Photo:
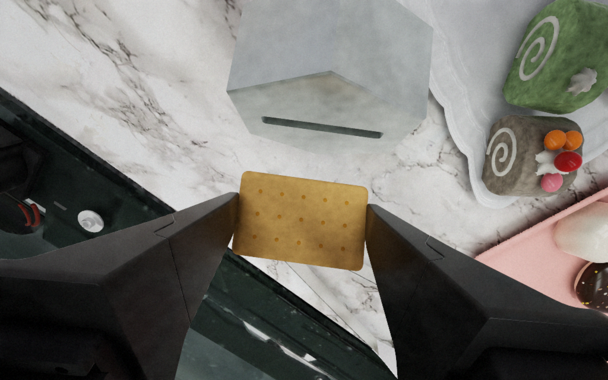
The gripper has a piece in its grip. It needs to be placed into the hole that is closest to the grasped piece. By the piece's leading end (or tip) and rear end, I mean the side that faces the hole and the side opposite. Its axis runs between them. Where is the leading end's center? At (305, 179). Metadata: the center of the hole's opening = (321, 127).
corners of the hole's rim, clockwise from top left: (260, 115), (384, 132), (379, 139), (263, 123)
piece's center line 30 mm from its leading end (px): (296, 245)
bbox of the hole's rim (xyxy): [260, 115, 384, 139]
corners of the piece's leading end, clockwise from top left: (242, 169), (368, 186), (364, 188), (246, 172)
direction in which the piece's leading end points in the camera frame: [0.13, -0.98, 0.13]
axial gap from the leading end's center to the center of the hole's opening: 27.4 mm
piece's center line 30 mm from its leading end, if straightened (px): (295, 245)
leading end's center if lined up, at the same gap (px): (313, 182)
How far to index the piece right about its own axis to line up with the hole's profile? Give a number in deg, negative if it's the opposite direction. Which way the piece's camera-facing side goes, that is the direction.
-1
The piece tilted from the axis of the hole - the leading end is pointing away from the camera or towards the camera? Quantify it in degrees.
towards, 1 degree
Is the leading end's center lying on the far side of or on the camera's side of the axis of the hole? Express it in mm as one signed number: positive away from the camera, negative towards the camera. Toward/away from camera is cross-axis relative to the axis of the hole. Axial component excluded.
-4.2
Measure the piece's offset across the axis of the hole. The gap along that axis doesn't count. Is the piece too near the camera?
Yes
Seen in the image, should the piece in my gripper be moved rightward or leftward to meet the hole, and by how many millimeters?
Rightward, 4.0 mm
